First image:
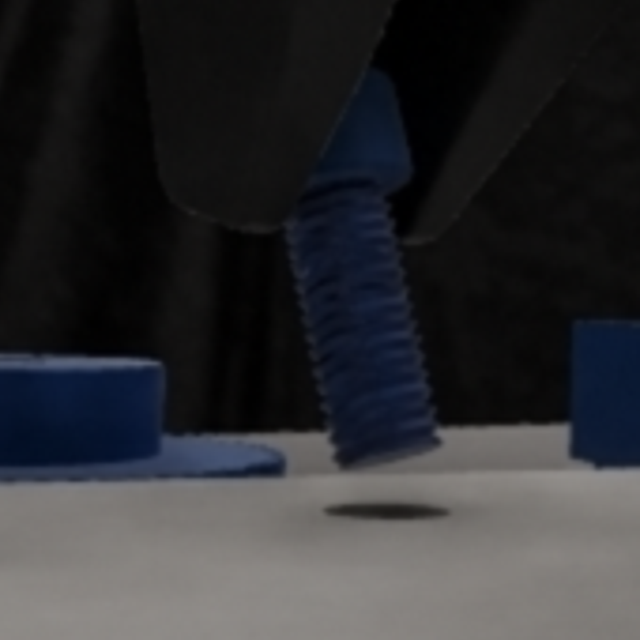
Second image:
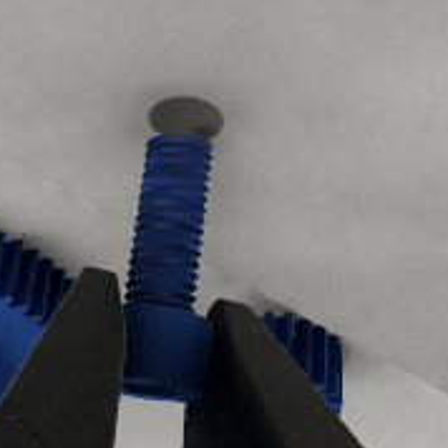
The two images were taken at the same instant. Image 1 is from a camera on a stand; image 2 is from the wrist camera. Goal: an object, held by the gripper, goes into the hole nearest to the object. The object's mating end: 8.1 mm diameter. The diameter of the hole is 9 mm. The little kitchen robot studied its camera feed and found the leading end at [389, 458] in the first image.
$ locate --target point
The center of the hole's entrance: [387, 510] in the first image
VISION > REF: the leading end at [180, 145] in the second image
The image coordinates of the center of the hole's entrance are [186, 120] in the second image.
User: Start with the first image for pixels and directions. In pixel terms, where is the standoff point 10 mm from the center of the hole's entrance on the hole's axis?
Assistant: [391, 368]
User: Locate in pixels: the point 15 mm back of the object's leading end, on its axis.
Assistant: [346, 259]
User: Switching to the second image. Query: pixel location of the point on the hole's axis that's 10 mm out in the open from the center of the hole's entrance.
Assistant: [179, 189]
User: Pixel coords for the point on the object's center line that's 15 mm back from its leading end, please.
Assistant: [163, 270]
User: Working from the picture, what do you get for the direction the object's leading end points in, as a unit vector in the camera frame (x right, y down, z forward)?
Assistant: [0.11, -0.86, 0.50]
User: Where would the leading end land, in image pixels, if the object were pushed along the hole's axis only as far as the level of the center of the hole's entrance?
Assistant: [182, 121]
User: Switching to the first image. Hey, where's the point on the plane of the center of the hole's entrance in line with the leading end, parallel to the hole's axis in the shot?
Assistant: [387, 509]
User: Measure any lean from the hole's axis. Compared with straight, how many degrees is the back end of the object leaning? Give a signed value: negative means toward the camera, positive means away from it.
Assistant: +11°
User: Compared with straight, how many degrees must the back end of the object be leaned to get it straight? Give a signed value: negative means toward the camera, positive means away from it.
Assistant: -11°
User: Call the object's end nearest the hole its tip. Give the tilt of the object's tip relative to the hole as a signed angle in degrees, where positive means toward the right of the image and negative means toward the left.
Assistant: +14°
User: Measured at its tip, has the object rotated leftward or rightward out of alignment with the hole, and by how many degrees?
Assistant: Rightward, 14°
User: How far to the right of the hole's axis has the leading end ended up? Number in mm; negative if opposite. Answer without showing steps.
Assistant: 0.1
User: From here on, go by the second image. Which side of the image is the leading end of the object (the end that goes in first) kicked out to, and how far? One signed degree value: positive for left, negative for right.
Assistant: -2°
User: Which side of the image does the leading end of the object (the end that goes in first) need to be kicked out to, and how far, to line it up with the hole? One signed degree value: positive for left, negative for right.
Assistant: 2°
